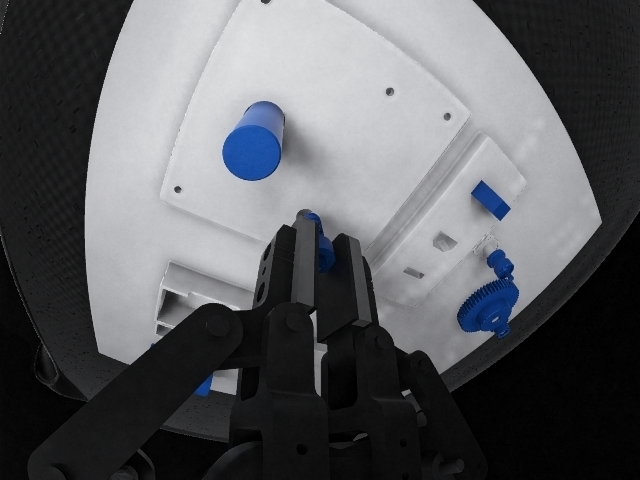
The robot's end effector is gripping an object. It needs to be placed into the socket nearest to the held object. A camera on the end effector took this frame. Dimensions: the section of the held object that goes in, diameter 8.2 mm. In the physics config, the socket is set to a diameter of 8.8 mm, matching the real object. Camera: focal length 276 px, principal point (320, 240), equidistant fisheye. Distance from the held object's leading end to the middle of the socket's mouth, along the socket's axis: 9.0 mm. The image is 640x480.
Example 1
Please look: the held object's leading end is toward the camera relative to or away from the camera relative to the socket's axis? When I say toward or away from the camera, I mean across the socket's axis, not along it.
Toward
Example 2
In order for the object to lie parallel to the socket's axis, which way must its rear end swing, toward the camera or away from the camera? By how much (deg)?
Away, 1°
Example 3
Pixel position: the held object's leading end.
(311, 220)
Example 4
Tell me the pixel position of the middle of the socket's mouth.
(305, 217)
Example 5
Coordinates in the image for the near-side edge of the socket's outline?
(304, 209)
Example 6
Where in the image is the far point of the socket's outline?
(306, 224)
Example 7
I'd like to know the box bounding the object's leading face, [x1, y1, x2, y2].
[301, 212, 320, 227]
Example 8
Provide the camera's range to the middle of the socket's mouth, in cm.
13.3 cm
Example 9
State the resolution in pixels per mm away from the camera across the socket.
1.8
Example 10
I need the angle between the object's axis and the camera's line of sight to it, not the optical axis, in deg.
33°
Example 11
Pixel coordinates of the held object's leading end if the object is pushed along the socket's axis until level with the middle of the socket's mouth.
(309, 210)
